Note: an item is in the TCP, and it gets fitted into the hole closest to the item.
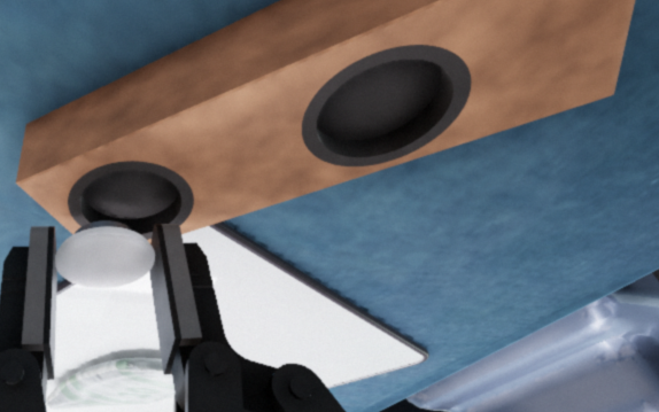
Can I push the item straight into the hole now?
No. Swing the item's rear end 4 deg left, pivoting on its leading end. Shift the item 8.3 mm right. Then push it straight in.
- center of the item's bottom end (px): [103, 239]
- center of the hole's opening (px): [130, 205]
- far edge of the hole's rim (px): [129, 234]
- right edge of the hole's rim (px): [181, 205]
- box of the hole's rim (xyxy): [79, 170, 181, 234]
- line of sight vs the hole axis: 51 deg
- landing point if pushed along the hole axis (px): [104, 204]
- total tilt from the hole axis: 4 deg
